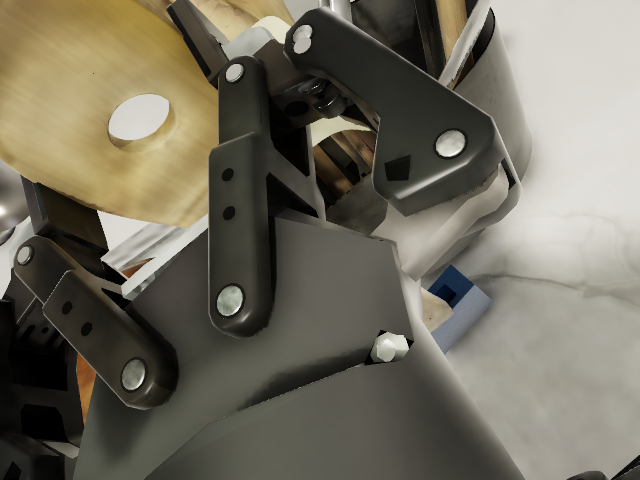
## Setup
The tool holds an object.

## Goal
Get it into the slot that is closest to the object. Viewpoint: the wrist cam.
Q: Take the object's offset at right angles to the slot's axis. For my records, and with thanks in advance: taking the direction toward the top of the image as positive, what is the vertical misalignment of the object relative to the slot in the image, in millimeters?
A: -11 mm

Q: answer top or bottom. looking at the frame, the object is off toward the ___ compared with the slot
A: bottom

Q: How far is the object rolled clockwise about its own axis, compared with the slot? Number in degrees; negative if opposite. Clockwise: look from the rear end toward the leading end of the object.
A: +9

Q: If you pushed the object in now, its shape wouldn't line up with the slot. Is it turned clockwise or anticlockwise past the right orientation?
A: It's turned clockwise past it.

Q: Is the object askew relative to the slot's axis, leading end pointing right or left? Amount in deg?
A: 0°

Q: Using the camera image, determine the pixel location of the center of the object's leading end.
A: [436, 320]

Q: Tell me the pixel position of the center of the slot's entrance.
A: [436, 304]

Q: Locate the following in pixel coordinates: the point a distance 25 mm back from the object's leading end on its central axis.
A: [422, 311]

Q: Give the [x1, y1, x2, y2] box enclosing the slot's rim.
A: [416, 283, 456, 325]

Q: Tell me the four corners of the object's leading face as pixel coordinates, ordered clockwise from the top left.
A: [420, 326], [446, 304], [454, 314], [427, 336]

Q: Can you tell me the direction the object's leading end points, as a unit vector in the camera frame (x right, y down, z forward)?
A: [0.51, 0.33, 0.80]

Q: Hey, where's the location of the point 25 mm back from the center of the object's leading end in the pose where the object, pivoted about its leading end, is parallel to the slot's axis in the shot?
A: [422, 311]

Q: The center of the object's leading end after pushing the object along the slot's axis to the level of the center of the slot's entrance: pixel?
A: [438, 321]
